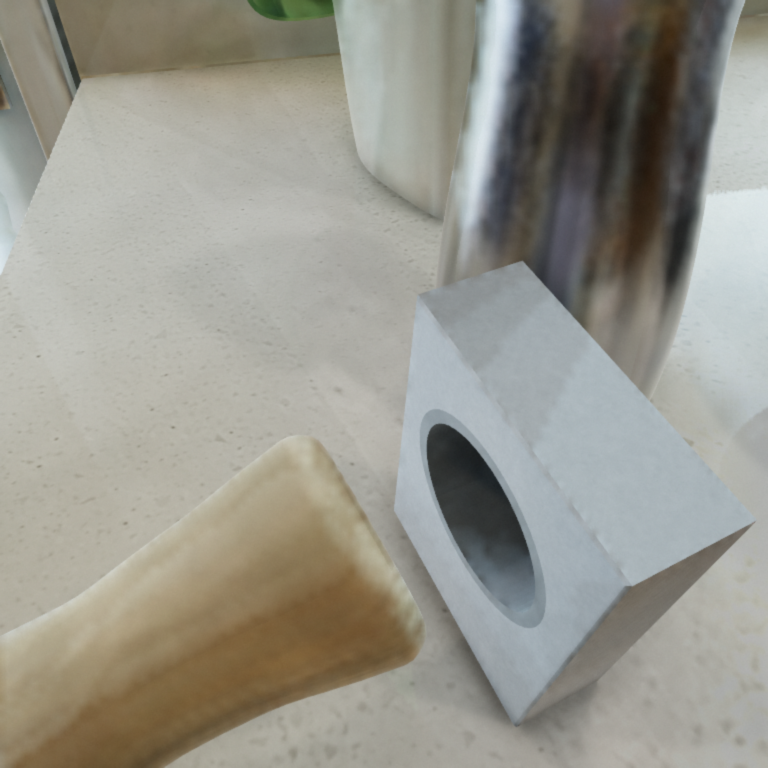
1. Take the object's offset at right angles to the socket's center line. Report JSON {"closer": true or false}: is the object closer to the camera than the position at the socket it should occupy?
{"closer": true}

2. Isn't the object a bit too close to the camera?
Yes

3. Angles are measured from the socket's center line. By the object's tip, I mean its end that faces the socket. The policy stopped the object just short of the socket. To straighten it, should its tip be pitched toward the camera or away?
Its tip should be pitched away from the camera.

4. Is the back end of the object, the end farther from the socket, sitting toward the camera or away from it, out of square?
Away from it

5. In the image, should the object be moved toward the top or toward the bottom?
Bottom

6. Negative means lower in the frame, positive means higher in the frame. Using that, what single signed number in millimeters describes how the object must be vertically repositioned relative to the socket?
-6 mm

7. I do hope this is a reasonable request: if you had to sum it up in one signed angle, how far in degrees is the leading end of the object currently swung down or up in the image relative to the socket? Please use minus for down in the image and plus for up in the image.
+8°
